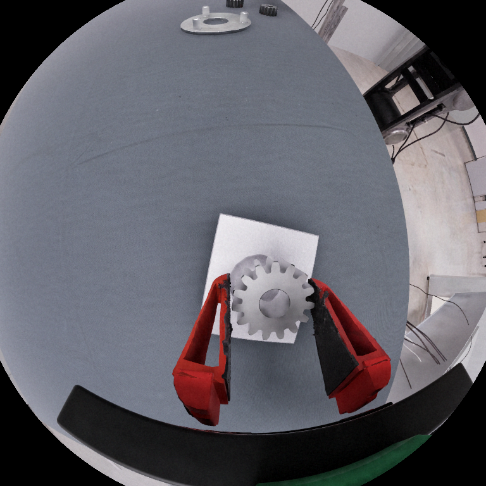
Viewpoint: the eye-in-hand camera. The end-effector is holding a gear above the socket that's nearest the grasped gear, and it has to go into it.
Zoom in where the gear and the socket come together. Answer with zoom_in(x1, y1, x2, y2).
zoom_in(170, 200, 310, 340)
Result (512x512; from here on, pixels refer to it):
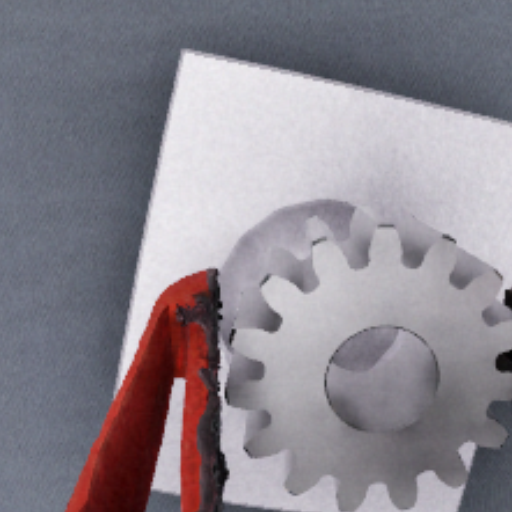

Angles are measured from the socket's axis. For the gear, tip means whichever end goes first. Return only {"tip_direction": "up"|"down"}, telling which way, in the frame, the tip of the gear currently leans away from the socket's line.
{"tip_direction": "up"}

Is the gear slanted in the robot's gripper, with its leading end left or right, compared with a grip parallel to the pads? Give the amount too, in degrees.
0 degrees

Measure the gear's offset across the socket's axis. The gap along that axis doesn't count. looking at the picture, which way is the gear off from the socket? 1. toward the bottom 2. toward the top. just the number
2

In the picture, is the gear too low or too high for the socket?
It's too high in the picture.

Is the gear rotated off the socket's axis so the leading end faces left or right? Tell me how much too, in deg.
6 degrees right

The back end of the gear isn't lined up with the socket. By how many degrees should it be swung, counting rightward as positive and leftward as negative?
+6°

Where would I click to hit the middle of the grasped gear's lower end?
(361, 330)

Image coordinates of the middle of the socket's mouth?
(323, 309)

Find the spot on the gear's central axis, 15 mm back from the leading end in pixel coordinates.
(372, 357)

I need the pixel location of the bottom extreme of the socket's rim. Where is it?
(322, 413)

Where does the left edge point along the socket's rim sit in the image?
(212, 311)

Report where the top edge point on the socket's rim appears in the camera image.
(324, 198)

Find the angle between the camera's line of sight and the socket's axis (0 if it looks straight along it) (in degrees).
15

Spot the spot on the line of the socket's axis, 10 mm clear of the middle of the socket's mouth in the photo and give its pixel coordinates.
(332, 319)

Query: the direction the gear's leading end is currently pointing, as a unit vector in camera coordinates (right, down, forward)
[0.02, -0.02, 1.00]

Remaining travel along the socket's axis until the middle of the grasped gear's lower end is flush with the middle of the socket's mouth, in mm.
Hard to tell from nearly end-on: roughly 12 to 27 mm. A look from the side would settle it.

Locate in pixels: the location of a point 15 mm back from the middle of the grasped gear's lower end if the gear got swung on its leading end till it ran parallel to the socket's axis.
(383, 351)

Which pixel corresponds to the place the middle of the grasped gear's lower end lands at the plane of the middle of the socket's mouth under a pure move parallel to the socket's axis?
(334, 304)
